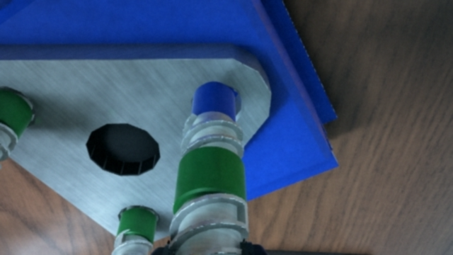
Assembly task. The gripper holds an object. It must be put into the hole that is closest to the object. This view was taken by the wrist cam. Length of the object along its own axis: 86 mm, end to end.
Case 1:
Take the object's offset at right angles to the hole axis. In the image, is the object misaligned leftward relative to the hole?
Yes
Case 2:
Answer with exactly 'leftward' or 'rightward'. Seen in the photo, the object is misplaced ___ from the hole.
leftward
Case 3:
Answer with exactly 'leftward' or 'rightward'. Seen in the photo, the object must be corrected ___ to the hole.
rightward
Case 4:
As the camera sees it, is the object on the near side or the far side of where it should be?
the near side
